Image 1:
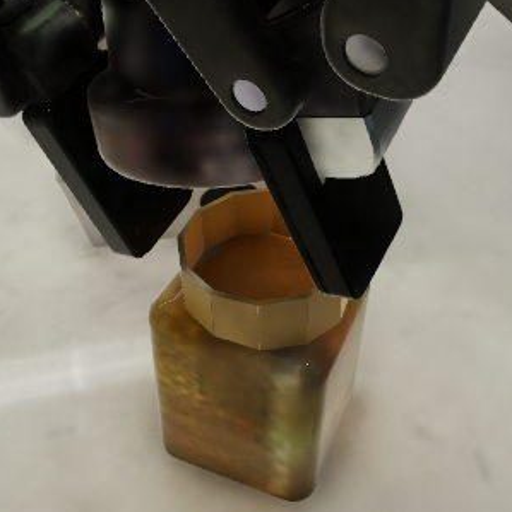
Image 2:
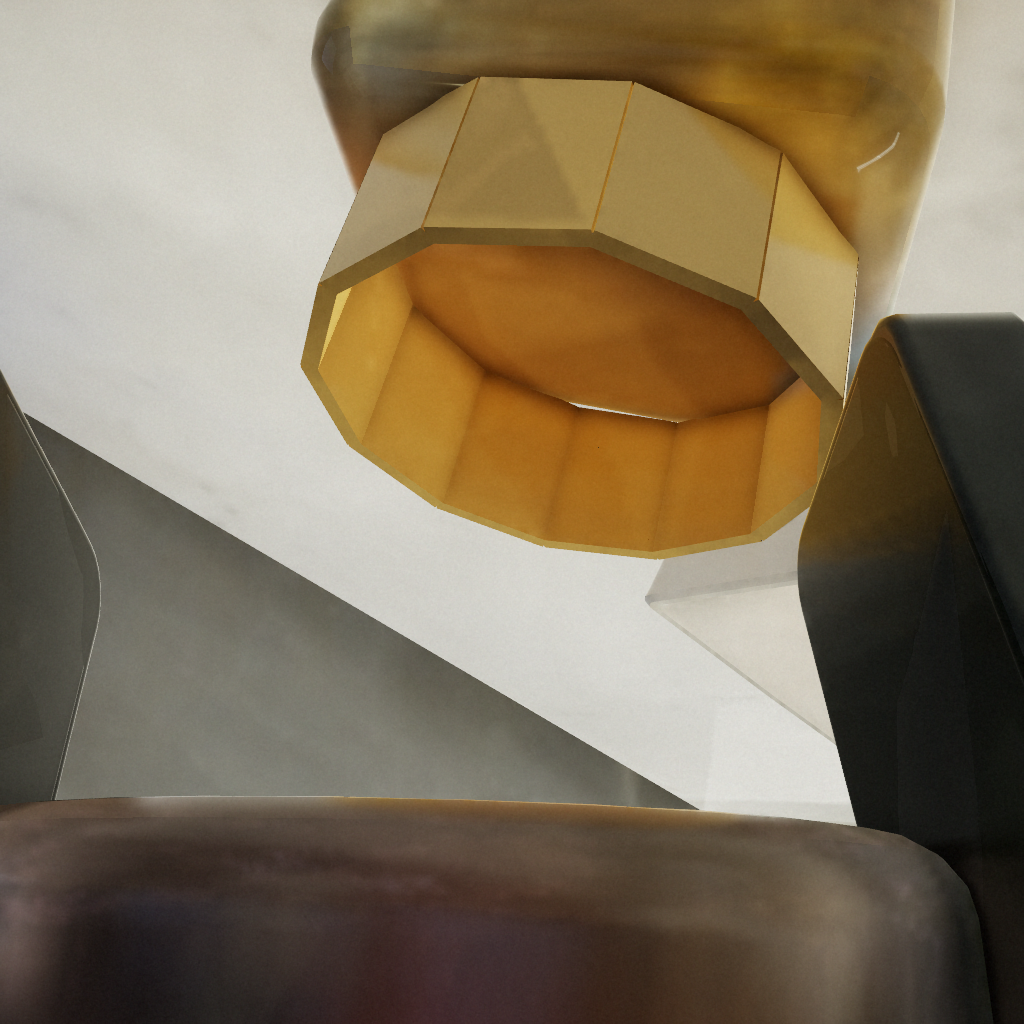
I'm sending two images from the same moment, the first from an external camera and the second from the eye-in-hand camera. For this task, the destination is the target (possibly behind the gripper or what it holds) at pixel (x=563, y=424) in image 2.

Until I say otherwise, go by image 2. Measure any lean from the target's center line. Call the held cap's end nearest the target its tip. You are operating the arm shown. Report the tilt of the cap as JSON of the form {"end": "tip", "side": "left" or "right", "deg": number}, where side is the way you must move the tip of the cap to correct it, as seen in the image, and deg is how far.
{"end": "tip", "side": "right", "deg": 13}
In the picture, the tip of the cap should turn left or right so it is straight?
right
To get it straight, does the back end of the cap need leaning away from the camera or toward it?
Toward the camera
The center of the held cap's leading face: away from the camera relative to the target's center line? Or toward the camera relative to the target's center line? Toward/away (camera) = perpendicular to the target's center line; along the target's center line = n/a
toward
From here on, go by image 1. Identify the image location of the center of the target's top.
(265, 240)
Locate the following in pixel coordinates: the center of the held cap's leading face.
(229, 144)
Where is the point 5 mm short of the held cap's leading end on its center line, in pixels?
(226, 119)
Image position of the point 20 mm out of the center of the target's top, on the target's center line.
(264, 167)
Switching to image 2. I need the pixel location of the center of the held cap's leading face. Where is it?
(443, 834)
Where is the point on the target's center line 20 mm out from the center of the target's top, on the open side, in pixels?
(494, 685)
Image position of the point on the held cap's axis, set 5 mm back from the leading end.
(438, 947)
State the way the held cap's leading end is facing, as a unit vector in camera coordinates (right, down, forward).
[0.02, -0.93, 0.36]
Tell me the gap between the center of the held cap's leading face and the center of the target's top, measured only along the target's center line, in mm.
31.5
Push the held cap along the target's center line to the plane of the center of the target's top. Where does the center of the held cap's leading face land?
(578, 329)
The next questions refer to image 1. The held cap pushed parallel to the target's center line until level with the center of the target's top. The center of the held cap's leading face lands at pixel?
(236, 269)
